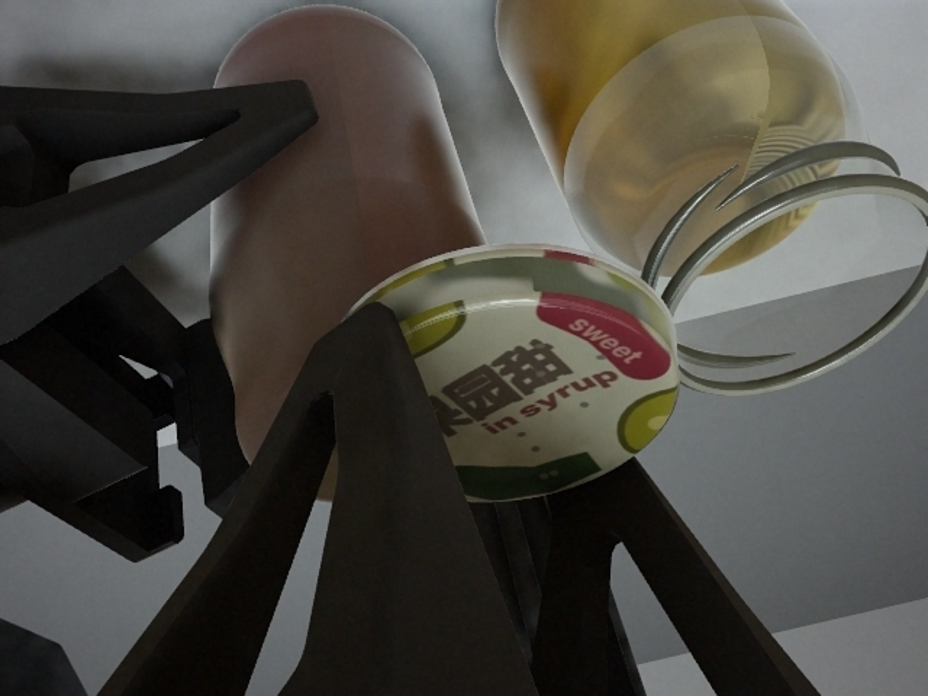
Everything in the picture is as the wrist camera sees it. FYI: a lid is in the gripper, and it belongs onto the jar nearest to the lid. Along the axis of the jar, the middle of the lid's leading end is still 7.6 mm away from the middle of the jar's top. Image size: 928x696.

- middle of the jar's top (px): [378, 438]
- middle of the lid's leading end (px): [500, 369]
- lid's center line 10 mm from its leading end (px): [506, 418]
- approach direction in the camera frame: [-0.19, -0.74, 0.65]
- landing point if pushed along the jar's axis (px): [490, 337]
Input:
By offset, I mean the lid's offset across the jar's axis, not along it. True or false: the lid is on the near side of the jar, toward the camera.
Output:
True
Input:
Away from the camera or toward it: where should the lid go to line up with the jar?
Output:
Away from it
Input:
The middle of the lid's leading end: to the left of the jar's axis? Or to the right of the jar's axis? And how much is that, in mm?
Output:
24.0 mm right
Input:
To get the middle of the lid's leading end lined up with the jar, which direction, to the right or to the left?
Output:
left
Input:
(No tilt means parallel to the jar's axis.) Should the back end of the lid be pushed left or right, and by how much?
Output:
Right, 7°
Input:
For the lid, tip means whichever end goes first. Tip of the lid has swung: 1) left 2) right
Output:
2
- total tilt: 7°
